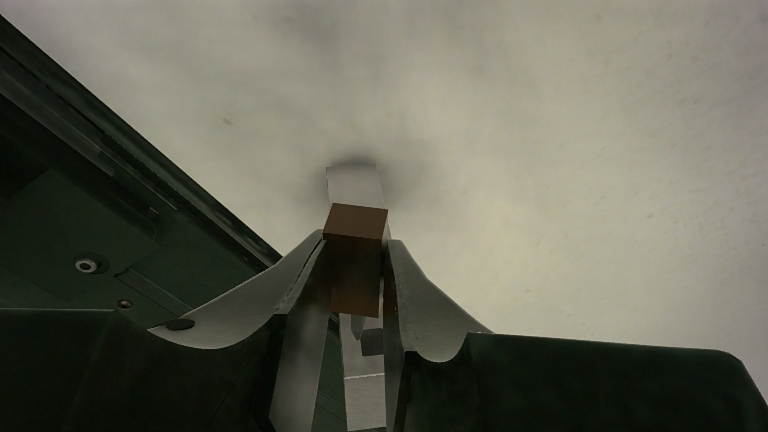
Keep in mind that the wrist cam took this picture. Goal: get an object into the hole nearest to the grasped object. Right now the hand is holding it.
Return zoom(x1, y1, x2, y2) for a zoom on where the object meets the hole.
zoom(320, 290, 430, 400)
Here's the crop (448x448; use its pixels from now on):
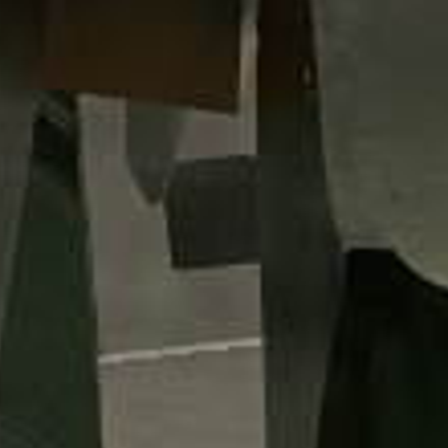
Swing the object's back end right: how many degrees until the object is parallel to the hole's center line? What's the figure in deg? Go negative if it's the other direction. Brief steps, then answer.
Leading end at (156, 187)
20 mm back along its center line: (156, 37)
If it were straight, that would be at (152, 38)
The difference has a component of 4.2 px right
At about 12.62 px/mm, that's 4.2 / 12.62 = 0.3 mm
Its back end leans asin(0.3 / 20) = 1° that way, so its leading end points left
Answer: -1
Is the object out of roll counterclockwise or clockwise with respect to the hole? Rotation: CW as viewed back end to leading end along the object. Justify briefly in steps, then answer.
Across its leading end, its midline runs from (146, 186) to (166, 189)
Matched to the hole, that would run from (145, 188) to (166, 186)
So it's rolled about 16° clockwise
Answer: Clockwise
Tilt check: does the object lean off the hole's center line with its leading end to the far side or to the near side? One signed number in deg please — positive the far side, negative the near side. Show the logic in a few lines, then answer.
If it were straight, the object would be seen about 35° from end-on
It's seen about 35° from end-on
Its back end leans 35 - 35 = 0°
Answer: 0
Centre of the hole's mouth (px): (214, 211)
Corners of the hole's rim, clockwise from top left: (159, 163), (255, 153), (273, 260), (172, 272)
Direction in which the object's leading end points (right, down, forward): [-0.03, 0.75, 0.66]
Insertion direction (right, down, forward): [-0.02, 0.75, 0.66]
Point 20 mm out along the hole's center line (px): (215, 65)
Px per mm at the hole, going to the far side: 9.8
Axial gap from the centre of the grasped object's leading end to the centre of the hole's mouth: 3.3 mm
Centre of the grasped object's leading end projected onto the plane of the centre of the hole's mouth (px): (157, 210)
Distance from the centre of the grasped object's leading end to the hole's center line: 5.0 mm
